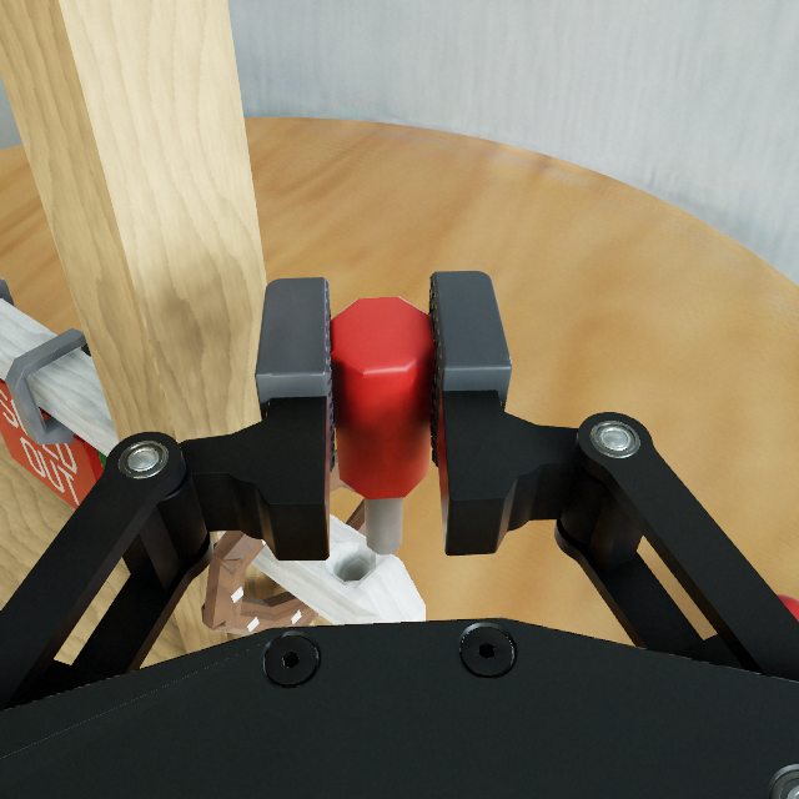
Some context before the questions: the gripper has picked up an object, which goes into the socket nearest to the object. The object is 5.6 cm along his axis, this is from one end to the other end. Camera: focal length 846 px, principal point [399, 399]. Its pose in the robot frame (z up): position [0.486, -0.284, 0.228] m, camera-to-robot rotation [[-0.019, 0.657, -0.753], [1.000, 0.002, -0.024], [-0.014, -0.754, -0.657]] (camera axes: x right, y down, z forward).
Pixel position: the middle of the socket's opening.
[350, 561]
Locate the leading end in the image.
[383, 549]
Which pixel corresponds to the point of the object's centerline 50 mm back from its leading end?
[381, 362]
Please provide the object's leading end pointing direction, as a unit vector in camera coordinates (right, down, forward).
[-0.01, 0.61, 0.79]
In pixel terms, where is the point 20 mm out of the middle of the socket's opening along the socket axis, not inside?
[344, 489]
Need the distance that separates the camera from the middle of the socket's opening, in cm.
16.4 cm
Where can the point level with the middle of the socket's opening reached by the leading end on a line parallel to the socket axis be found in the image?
[385, 594]
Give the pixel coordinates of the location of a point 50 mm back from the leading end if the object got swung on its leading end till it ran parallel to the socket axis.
[374, 312]
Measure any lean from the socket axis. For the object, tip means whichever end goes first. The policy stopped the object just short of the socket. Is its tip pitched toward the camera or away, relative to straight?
Its tip is pitched away from the camera.
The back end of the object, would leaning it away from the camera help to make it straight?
Yes
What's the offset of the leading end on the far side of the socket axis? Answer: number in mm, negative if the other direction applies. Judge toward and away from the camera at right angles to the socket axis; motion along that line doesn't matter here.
-8.0
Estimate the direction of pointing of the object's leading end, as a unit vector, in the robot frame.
[-0.19, -0.03, -0.98]
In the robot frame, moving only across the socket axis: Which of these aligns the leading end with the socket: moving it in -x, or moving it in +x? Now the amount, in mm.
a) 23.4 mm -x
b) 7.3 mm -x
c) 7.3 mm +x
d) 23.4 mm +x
b
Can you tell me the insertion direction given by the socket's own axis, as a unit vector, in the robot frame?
[0.00, 0.00, -1.00]
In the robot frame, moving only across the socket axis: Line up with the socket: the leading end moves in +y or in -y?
-y
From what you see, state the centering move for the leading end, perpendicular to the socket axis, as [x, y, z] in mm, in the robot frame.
[-7.3, -6.9, 0.0]
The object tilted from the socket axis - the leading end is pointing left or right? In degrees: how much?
0°
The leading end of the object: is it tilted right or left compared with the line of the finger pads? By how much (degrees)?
left, 1°
